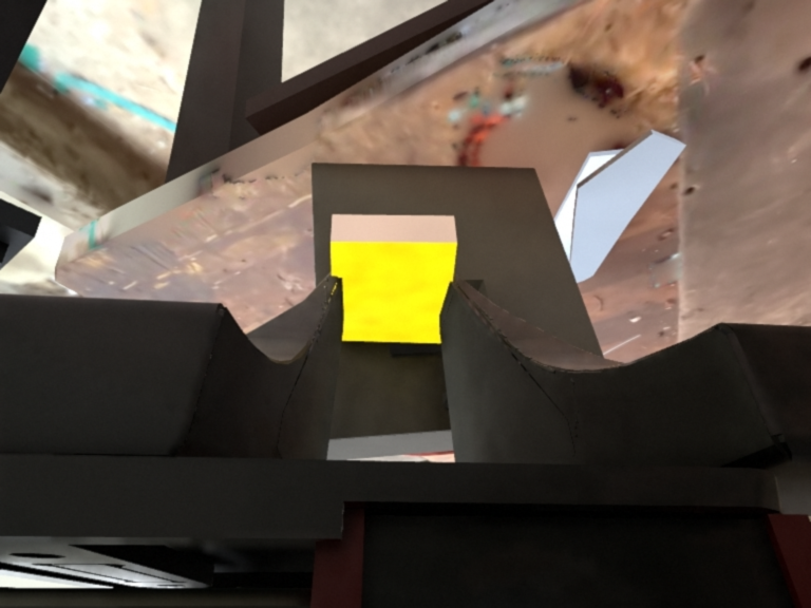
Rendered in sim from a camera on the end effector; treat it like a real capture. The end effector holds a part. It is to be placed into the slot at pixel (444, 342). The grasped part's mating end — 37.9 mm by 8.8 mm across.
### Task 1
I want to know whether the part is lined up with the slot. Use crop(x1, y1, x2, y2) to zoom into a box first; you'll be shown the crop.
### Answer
crop(200, 110, 530, 440)
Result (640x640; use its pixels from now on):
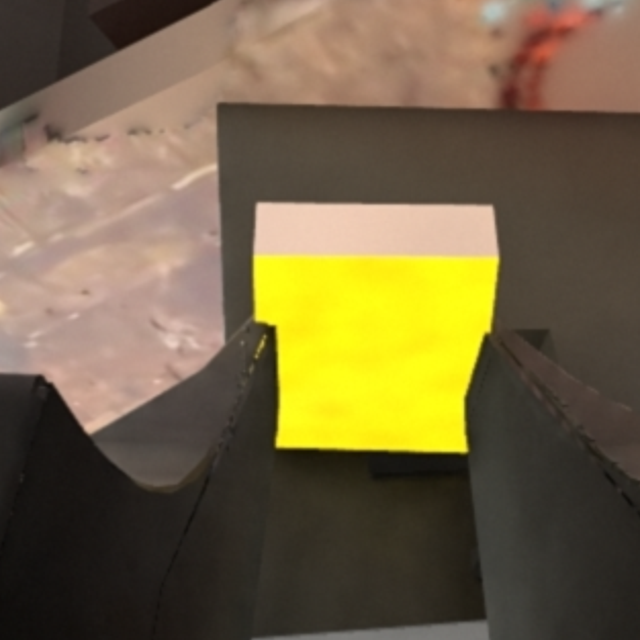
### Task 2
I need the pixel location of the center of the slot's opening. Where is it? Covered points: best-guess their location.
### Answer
x=475, y=450
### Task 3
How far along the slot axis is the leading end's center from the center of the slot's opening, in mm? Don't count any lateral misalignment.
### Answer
0.6 mm
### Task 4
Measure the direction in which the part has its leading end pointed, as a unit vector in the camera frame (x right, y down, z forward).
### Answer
[-0.13, 0.53, 0.84]
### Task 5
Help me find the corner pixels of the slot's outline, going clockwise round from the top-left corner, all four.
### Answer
x=363, y=431, x=573, y=423, x=584, y=469, x=369, y=480
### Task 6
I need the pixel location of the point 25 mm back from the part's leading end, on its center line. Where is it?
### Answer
x=384, y=347
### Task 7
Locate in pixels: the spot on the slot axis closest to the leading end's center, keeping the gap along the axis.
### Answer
x=475, y=448
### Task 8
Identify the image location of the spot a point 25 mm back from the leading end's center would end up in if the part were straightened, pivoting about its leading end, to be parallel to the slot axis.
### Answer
x=387, y=347
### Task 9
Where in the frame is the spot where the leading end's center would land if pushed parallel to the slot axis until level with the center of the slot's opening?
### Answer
x=367, y=428
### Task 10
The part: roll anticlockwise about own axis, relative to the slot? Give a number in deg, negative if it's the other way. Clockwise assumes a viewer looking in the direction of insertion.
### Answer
-5
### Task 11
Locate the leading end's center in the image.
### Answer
x=368, y=427
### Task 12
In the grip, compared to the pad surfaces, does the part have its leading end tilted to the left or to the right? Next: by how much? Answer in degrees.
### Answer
2 degrees left
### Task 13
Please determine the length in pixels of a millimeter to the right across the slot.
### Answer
5.7
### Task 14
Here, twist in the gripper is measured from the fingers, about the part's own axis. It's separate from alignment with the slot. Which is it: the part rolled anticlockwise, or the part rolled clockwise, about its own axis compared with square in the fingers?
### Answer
Anticlockwise
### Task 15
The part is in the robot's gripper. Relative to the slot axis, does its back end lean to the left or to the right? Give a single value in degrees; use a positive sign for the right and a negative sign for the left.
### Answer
-1
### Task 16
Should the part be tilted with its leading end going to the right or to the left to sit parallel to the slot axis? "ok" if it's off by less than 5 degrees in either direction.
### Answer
ok
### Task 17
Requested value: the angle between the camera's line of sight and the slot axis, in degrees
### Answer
31
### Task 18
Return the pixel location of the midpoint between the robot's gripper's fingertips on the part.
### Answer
x=376, y=302
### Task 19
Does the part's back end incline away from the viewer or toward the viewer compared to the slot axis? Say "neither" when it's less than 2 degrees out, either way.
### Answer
neither
